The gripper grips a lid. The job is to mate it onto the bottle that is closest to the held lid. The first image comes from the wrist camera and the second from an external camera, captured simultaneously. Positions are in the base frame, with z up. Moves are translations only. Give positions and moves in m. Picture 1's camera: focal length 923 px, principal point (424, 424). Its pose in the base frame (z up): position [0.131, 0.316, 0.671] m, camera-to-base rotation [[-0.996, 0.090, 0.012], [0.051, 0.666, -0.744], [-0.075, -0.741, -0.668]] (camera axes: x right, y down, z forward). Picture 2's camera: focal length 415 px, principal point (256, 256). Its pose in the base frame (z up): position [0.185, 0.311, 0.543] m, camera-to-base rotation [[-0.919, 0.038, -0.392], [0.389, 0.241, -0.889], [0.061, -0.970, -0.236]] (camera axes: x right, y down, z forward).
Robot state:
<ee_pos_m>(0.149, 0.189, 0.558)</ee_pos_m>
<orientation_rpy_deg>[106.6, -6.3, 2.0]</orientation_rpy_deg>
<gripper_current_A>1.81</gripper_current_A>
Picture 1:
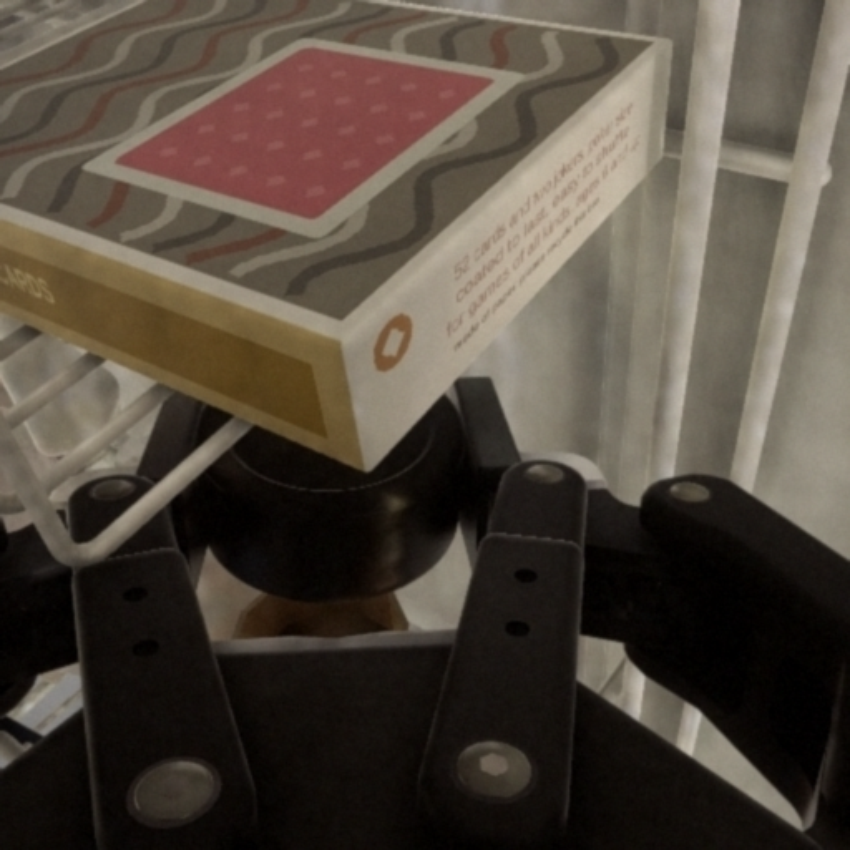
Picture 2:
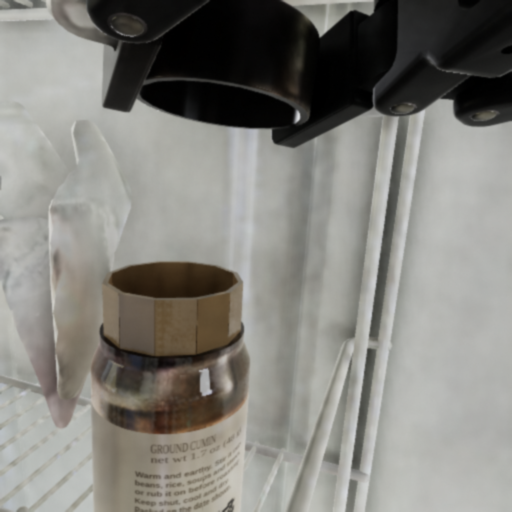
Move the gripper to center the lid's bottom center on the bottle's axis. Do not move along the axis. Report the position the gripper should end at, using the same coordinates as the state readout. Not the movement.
(0.159, 0.182, 0.558)
